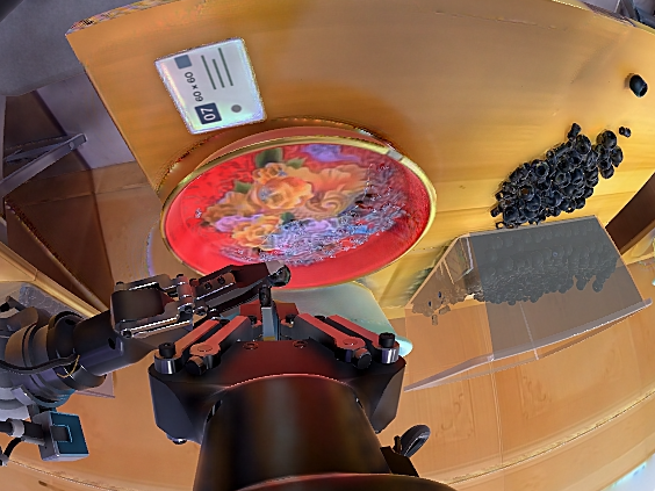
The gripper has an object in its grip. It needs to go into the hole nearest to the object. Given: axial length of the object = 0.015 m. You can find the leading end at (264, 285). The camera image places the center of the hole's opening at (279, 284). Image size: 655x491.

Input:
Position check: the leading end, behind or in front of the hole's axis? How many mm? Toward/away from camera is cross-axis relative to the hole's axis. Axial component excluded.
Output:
Hard to tell from this view: probably between 24.0 mm in front and 14.0 mm in front. A closer look or another angle would help.
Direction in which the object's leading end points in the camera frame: [-0.03, -0.94, 0.33]
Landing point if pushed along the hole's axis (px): (264, 275)
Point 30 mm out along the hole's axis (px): (281, 324)
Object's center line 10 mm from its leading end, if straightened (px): (265, 299)
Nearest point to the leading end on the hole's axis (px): (279, 293)
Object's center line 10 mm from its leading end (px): (265, 299)
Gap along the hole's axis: 7.1 mm
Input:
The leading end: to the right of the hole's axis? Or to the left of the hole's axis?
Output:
Left
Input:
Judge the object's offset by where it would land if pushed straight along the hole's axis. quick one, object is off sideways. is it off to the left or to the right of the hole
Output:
to the left
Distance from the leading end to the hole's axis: 19.9 mm
